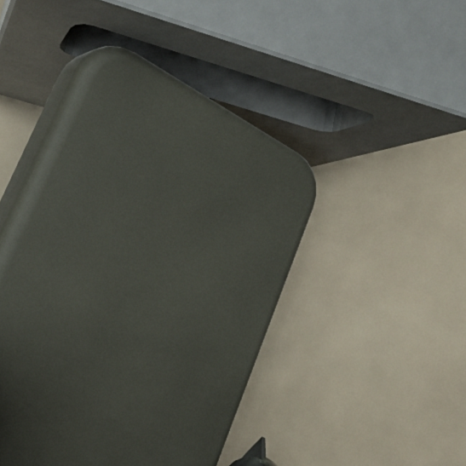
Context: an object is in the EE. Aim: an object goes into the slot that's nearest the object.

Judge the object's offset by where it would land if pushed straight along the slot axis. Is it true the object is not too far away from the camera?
No
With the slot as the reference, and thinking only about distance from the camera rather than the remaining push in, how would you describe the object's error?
Further from the camera than the target
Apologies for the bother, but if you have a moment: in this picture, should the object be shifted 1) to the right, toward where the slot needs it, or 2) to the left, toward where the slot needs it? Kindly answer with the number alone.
1
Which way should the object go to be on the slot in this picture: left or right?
right
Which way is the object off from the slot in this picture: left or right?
left
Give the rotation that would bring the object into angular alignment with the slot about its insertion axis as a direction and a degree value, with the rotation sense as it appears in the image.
anticlockwise 11 deg
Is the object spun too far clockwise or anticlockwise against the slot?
clockwise
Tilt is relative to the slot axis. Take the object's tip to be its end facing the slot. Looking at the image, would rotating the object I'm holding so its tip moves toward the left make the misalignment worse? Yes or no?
No
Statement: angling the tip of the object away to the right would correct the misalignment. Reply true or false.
false
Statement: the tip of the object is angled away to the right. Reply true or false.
true
